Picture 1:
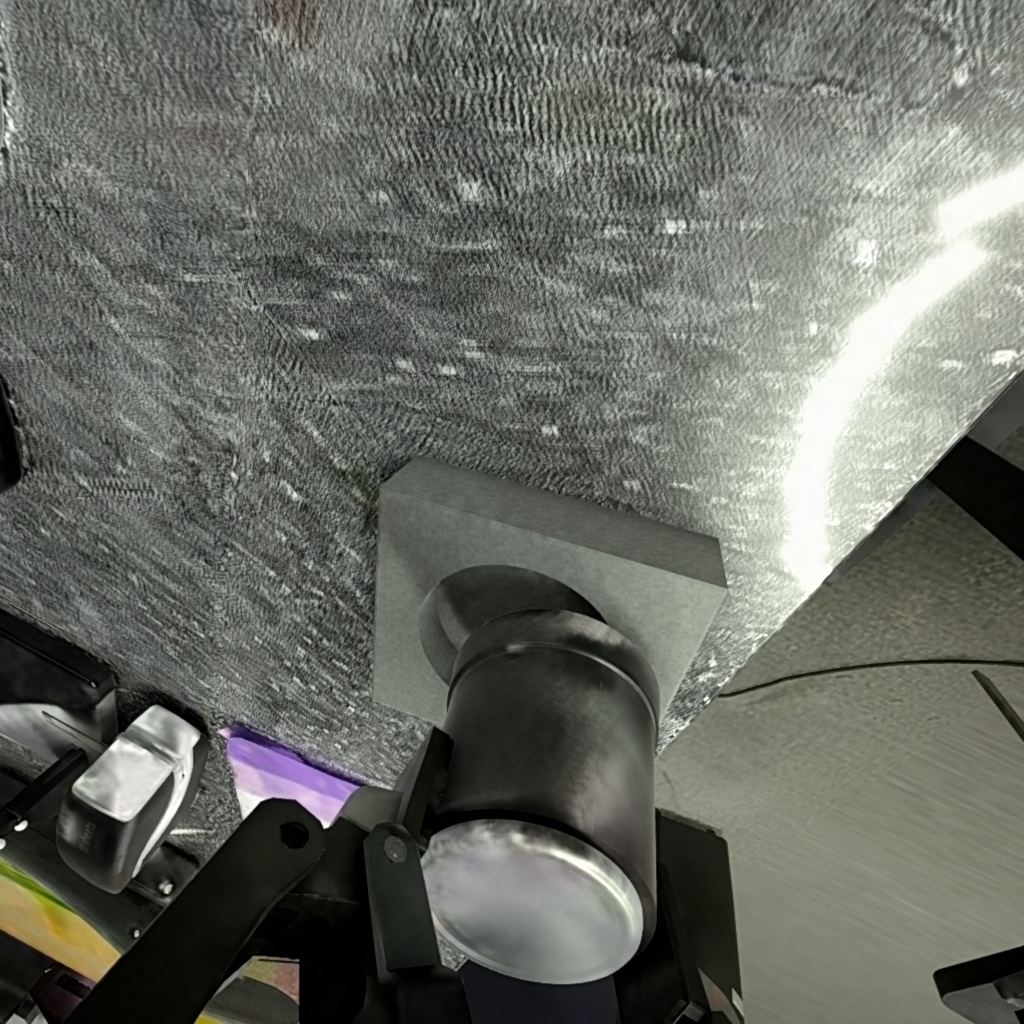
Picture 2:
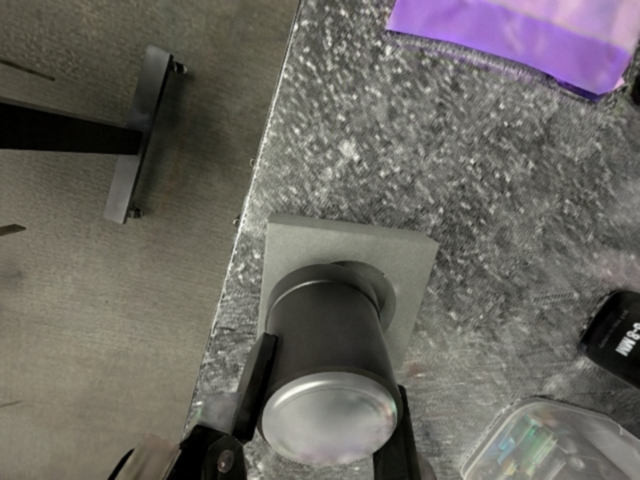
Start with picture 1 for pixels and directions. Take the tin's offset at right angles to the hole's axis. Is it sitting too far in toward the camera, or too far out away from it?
Too far out away from it
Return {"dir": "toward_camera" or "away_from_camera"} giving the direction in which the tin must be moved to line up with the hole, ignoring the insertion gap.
{"dir": "toward_camera"}
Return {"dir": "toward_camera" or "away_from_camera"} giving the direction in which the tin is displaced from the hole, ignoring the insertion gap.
{"dir": "away_from_camera"}
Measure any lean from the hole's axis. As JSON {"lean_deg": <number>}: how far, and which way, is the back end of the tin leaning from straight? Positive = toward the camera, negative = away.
{"lean_deg": 6}
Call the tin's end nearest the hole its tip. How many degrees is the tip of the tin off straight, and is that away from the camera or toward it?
6°, away from the camera
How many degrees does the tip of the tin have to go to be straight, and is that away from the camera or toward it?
6°, toward the camera
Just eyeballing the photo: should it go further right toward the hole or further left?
It should go further left.
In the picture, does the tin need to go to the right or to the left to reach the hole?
It needs to go to the left.
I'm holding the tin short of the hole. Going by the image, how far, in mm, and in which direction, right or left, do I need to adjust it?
18 mm, left
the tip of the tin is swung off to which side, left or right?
left
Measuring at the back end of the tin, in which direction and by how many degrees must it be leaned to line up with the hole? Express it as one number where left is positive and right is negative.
+3°
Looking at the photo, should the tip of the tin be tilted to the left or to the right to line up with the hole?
To the right.
